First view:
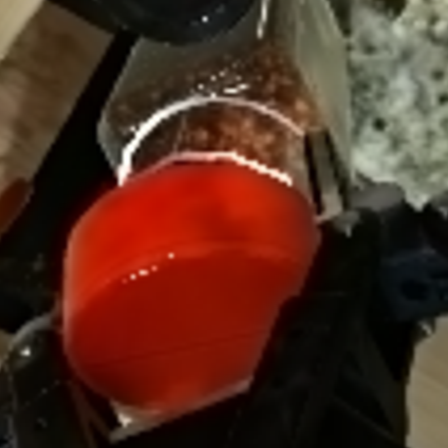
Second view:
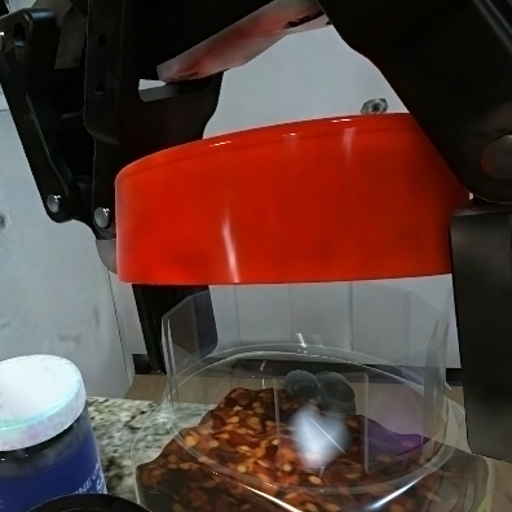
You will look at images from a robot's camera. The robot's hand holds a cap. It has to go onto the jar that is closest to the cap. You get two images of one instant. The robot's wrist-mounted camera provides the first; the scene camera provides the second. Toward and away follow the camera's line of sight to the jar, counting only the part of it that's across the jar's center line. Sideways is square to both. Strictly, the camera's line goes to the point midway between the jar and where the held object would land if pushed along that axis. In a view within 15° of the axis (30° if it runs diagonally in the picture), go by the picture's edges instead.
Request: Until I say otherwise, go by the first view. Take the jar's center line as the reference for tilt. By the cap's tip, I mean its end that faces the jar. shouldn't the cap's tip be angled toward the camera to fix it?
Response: no
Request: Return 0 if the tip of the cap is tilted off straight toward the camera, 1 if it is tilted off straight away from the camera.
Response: 0
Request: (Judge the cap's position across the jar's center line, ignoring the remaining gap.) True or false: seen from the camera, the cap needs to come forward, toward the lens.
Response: False
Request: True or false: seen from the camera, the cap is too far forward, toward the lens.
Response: True
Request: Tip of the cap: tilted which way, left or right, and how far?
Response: 14° to the left
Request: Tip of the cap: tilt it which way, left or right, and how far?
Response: 14° to the right
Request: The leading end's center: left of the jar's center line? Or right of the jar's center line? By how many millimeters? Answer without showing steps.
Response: 3.1 mm left
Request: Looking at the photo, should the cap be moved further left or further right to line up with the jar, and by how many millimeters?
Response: Further right, 3.1 mm
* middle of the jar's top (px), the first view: (213, 241)
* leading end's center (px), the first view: (197, 256)
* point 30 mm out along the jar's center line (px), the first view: (196, 333)
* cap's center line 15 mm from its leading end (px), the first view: (203, 312)
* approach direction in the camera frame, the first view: [0.08, -0.49, 0.87]
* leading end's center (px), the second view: (265, 274)
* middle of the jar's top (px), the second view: (283, 317)
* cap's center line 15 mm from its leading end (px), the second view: (263, 196)
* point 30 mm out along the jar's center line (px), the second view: (275, 172)
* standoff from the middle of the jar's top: 11.5 mm
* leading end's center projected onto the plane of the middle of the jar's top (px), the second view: (268, 327)
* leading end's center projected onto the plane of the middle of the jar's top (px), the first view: (203, 224)
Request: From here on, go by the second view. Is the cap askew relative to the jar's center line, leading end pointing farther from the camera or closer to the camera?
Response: closer
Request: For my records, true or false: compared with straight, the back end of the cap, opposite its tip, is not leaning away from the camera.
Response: False
